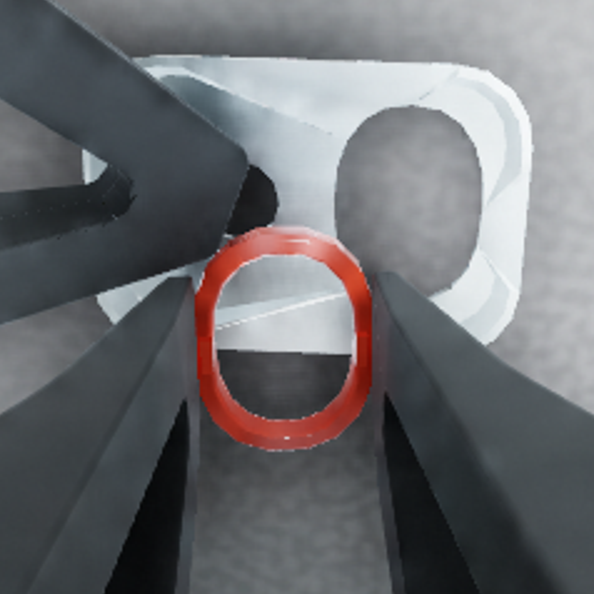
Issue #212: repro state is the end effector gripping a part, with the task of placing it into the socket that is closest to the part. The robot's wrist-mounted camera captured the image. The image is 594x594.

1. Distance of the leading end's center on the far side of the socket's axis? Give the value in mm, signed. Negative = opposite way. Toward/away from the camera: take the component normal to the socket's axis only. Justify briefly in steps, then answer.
Leading end at (284, 335), socket at (305, 213)
Gap along the axis ≈ 3.1 mm
Pushed straight in, it lands at (287, 325)
Its miss has a component of 112.2 px further from the camera
Scale that way ≈ 7.66 px/mm
Offset = 112.2 / 7.66 = 14.6 mm
Answer: 14.6

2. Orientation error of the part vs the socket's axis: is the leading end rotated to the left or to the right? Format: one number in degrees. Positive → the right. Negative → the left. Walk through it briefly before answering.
Leading end at (284, 335)
10 mm back along its center line: (285, 372)
If it were straight, that would be at (274, 368)
The difference has a component of 11.5 px to the right
At about 8.94 px/mm, that's 11.5 / 8.94 = 1.3 mm
Its rear end leans asin(1.3 / 10) = 7° that way, so its leading end points to the left
Answer: -7
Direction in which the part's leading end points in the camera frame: [-0.10, -0.35, 0.93]
